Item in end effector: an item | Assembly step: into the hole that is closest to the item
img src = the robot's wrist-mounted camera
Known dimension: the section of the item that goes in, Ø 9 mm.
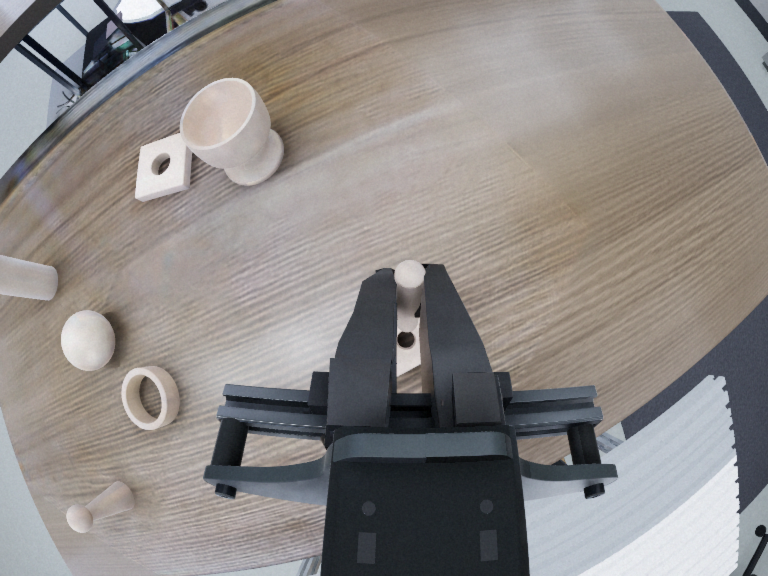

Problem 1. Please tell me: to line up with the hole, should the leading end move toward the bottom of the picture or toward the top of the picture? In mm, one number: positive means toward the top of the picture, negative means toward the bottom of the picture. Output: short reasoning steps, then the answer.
Leading end at (407, 322), hole at (406, 340)
Gap along the axis ≈ 36.3 mm
Pushed straight in, it lands at (406, 323)
Its miss has a component of 16.9 px toward the top of the picture
Scale that way ≈ 1.96 px/mm
Offset = 16.9 / 1.96 = 8.6 mm
=> -8.6
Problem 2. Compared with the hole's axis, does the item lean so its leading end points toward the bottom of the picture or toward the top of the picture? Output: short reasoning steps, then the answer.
Leading end at (407, 322)
30 mm back along its center line: (407, 296)
If it were straight, that would be at (407, 320)
The difference has a component of 24.7 px toward the top of the picture
At about 3.03 px/mm, that's 24.7 / 3.03 = 8.2 mm
Its tail end leans asin(8.2 / 30) = 16° that way, so its leading end points toward the bottom of the picture
=> down
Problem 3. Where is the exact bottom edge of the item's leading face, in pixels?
(407, 332)
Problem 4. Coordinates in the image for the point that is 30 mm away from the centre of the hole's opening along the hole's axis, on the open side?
(406, 342)
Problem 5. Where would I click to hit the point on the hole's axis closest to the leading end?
(406, 343)
